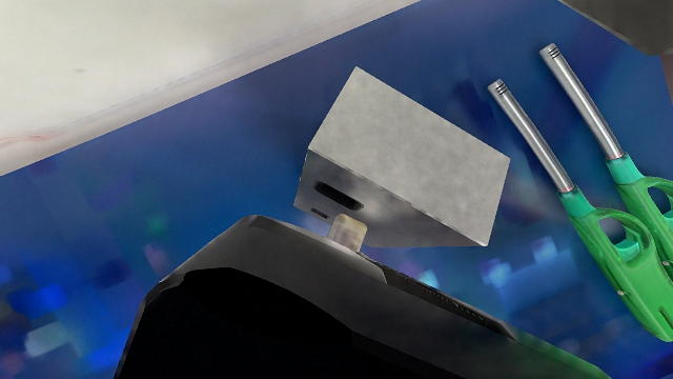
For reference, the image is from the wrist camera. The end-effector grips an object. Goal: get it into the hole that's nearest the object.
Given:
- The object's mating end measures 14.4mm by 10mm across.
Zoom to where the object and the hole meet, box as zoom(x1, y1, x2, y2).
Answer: zoom(270, 110, 400, 240)
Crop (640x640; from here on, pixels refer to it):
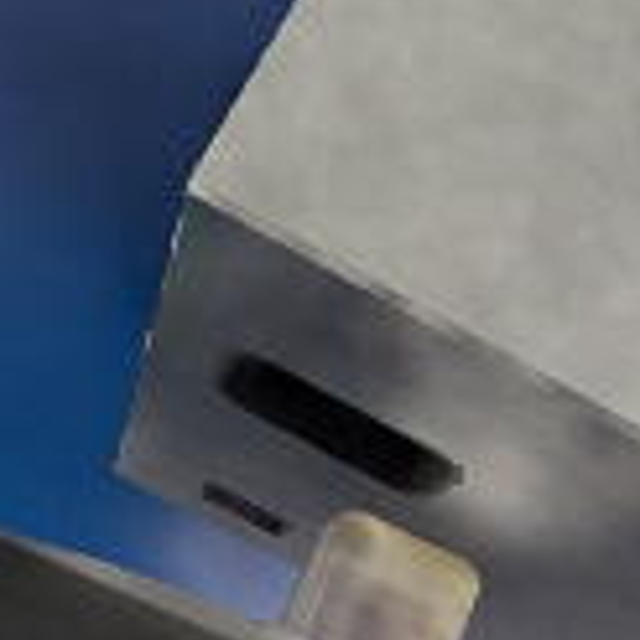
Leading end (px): (404, 541)
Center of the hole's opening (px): (333, 428)
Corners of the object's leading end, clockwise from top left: (322, 519), (349, 497), (493, 565), (455, 581)
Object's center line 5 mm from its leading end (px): (385, 591)
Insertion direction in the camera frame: [0.43, -0.85, 0.31]
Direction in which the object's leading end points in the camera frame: [0.37, -0.85, 0.38]
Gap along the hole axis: 0.003 m
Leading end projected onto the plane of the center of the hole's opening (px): (418, 511)
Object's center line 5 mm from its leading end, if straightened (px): (381, 590)
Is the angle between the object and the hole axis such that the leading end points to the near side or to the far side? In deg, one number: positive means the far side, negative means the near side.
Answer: 4
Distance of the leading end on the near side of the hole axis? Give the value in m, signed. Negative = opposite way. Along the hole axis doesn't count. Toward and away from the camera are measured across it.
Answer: -0.012
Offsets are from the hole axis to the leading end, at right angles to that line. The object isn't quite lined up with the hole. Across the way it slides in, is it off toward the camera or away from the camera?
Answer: away
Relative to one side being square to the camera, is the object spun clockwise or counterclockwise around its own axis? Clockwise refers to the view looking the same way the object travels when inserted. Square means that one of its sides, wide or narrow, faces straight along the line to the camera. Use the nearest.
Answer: Clockwise
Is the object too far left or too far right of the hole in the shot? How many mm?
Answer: Right, 10 mm
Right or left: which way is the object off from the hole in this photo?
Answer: It's off to the right.
